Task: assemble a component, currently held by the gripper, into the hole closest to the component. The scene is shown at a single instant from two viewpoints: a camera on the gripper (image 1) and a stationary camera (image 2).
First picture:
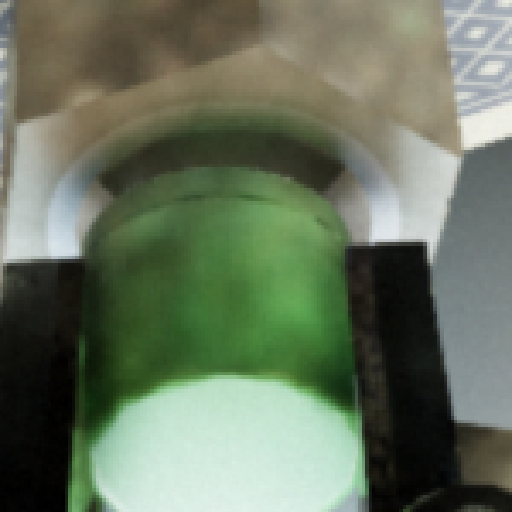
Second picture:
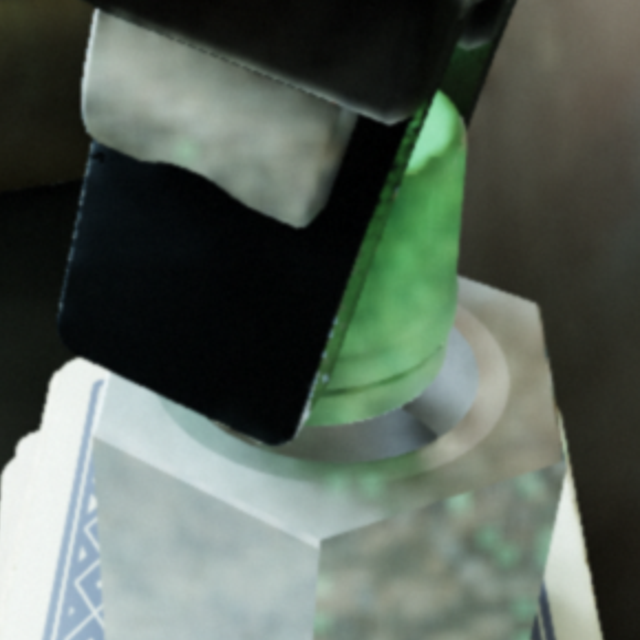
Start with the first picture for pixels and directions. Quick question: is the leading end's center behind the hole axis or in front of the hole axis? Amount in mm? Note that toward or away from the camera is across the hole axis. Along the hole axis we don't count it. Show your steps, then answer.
The first picture: leading end at [216, 261], hole at [223, 231]
The second picture: leading end at [305, 340], hole at [326, 363]
Let g be the gap along the axis, d the offset away from the first picture's camera, and s the offset to the right in the first picture
s ≈ -0.7 mm
In the first picture it looks 2.6 mm out along the axis: 0.71 g + 0.7 d = 2.6
In the second picture it looks -2.1 mm across the axis (right is positive): -0.94 d - 0.33 s = -2.1
Solving: g = 1.2 mm, d = 2.5 mm
Answer: Behind, 2.5 mm

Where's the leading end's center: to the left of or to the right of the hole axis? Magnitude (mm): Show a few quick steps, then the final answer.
Leading end at [216, 261], hole at [223, 231]
Gap along the axis ≈ 1.3 mm
Pushed straight in, it lands at [216, 251]
Its miss has a component of 8.2 px to the left
Scale that way ≈ 11.06 px/mm
Offset = 8.2 / 11.06 = 0.7 mm
Answer: Left, 0.7 mm

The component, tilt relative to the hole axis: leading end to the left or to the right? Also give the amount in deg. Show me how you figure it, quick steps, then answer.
Leading end at [216, 261]
20 mm back along its center line: [224, 436]
If it were straight, that would be at [224, 431]
The difference has a component of 0.5 px to the left
At about 11.77 px/mm, that's 0.5 / 11.77 = 0.0 mm
Its tail end leans asin(0.0 / 20) = 0° that way
Answer: 0°

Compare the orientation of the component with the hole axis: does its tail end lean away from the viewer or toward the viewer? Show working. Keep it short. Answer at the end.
Leading end at [216, 261]
20 mm back along its center line: [224, 436]
If it were straight, that would be at [224, 431]
The difference has a component of 5.1 px away from the viewer
At about 7.52 px/mm, that's 5.1 / 7.52 = 0.7 mm
Its tail end leans asin(0.7 / 20) = 2° that way, so its leading end points toward the viewer
Answer: Away
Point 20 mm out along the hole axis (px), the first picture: [231, 400]
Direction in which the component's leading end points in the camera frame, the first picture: [-0.02, -0.76, 0.65]
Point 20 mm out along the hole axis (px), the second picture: [340, 170]
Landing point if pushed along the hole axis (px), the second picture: [304, 351]
